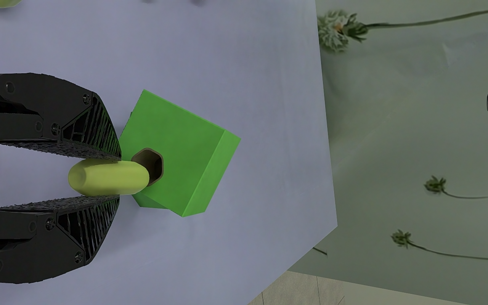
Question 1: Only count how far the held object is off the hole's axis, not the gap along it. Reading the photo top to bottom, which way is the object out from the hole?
Toward the bottom
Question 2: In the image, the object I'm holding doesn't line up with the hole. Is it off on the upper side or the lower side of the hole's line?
lower
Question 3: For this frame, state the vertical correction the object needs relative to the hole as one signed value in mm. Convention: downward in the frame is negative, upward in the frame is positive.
+7 mm
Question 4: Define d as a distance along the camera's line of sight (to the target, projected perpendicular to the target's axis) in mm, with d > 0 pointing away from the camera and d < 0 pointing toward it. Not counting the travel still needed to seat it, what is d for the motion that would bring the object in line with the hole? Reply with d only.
-3
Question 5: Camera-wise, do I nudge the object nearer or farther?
nearer
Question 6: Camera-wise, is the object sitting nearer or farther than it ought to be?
farther
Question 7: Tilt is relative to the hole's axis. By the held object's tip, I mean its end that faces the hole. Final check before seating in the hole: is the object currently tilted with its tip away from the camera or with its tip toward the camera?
It is tilted with its tip 8° toward the camera.
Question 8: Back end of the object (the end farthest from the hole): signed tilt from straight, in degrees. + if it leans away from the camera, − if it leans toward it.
8°
